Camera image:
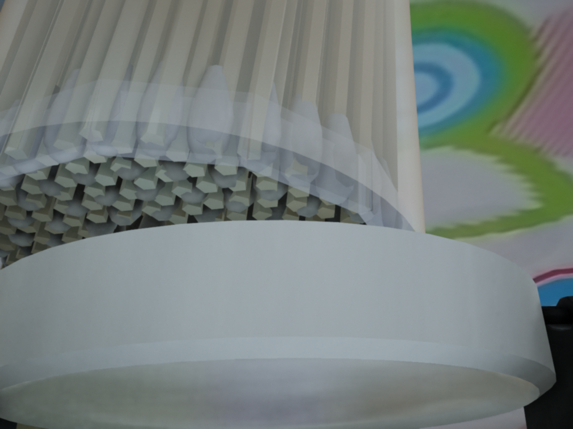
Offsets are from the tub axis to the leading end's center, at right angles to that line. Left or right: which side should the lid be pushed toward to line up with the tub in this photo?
left

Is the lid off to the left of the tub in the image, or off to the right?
It's off to the right.

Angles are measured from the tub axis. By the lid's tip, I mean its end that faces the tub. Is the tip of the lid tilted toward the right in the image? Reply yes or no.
no

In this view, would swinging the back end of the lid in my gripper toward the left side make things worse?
No

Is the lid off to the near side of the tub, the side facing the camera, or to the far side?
near

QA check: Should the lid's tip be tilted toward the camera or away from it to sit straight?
The tip should be tilted 5° away from the camera.

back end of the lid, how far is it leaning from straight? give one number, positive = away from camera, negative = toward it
+5°

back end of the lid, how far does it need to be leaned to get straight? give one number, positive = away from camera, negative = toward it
-5°
